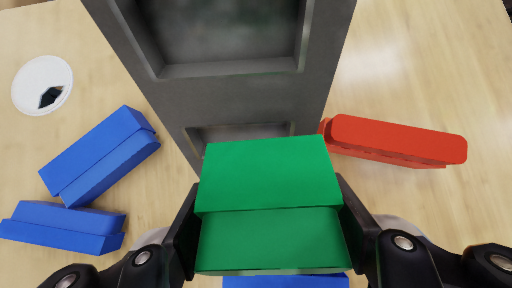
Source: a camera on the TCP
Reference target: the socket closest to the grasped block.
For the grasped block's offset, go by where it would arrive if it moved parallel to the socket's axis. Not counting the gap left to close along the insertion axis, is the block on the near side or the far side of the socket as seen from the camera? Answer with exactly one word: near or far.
near

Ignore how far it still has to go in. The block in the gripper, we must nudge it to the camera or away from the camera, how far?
Away from the camera, 9.4 mm.

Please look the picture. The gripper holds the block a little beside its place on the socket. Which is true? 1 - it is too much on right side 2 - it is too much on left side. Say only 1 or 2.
1

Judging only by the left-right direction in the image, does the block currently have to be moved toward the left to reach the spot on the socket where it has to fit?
Yes

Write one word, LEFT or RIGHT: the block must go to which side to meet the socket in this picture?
LEFT

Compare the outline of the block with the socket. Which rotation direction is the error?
Counterclockwise
